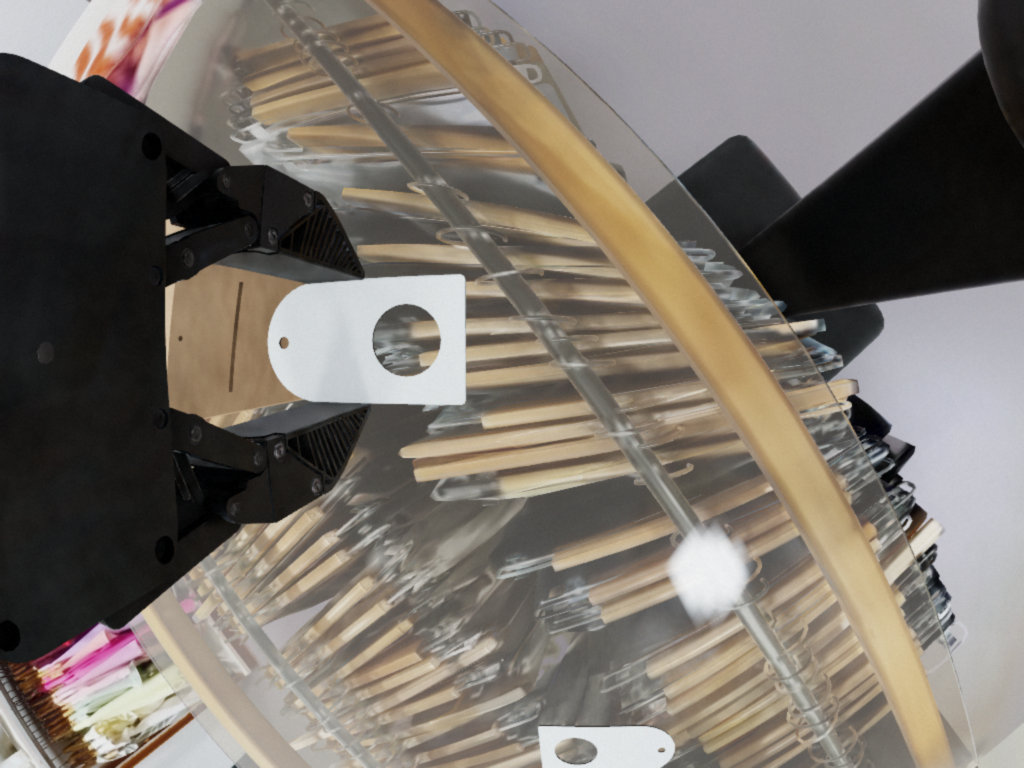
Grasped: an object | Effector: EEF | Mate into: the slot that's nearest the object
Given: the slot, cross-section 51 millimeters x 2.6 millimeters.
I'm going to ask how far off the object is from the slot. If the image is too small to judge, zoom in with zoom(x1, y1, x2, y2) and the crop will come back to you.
zoom(160, 140, 570, 550)
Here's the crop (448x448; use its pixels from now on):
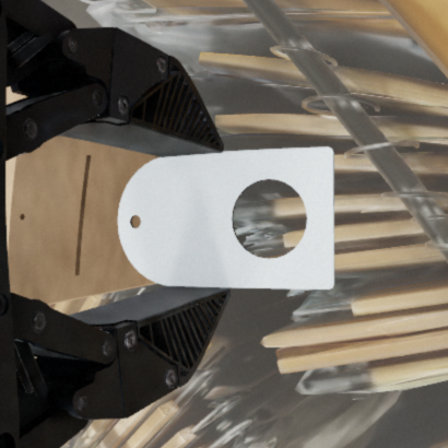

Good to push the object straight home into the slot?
Not yet. Swing the object's back end 10° down in the image and 5° toward the camera, pivoting on its leading end. Then slide it straight in.

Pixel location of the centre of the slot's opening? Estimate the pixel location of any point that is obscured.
[81, 215]

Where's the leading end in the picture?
[118, 222]

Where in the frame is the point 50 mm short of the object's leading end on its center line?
[231, 219]

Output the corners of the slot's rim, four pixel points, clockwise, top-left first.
[86, 154], [91, 155], [79, 275], [75, 275]

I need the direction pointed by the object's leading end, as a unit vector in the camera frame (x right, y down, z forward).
[-0.99, -0.01, 0.10]

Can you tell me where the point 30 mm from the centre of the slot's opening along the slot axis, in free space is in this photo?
[134, 225]

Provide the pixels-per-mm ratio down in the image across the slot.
2.4

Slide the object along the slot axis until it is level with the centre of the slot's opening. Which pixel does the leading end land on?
[81, 215]

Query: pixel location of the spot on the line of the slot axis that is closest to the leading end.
[118, 222]

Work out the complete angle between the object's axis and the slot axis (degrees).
11°
